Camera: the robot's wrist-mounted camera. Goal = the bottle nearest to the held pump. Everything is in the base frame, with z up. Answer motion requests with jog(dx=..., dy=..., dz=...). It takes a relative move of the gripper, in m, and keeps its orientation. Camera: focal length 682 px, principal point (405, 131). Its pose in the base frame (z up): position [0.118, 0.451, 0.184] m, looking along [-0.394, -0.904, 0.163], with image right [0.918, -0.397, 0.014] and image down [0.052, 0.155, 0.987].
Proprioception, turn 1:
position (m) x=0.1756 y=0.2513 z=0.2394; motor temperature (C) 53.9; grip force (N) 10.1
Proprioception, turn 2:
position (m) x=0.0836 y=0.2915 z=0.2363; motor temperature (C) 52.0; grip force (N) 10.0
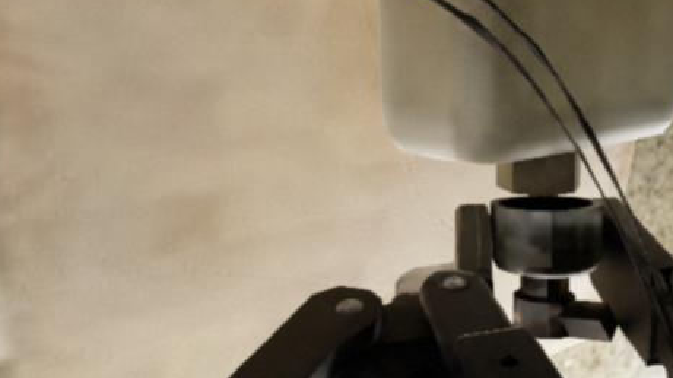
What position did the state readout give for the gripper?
x=0.0836 y=0.2915 z=0.2363
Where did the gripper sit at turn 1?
x=0.1756 y=0.2513 z=0.2394
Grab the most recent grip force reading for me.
10.0 N
